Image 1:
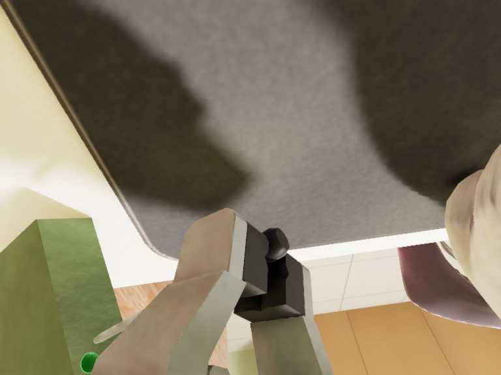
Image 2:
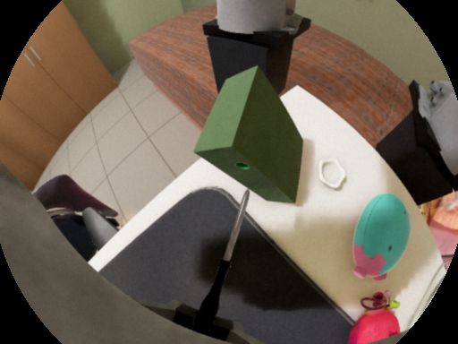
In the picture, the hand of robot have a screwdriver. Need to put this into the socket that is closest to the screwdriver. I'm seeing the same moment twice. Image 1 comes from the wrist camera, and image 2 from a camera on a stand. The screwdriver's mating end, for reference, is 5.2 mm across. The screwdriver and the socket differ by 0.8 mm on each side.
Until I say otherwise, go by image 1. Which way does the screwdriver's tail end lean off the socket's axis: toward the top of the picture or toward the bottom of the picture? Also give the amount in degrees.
up, 0.3°
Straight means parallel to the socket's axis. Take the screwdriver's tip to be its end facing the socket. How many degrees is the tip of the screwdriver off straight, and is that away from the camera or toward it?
1.9°, toward the camera
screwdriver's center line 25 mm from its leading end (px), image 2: [233, 238]
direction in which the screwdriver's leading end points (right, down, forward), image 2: [0.30, -0.91, 0.29]
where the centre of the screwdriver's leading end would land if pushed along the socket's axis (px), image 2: [252, 171]
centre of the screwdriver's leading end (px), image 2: [248, 188]
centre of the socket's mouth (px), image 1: [90, 362]
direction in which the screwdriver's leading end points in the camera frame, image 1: [-0.79, 0.51, 0.34]
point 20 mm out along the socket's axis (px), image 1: [120, 347]
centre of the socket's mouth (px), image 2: [242, 166]
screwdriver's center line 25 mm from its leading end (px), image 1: [135, 318]
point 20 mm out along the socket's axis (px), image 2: [231, 205]
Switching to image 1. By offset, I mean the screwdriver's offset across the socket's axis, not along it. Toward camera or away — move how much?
2.0 mm away from the camera.
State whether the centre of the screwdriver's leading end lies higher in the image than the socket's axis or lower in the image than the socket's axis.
higher
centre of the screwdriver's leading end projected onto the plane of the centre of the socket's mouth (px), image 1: [80, 348]
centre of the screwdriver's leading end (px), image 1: [93, 341]
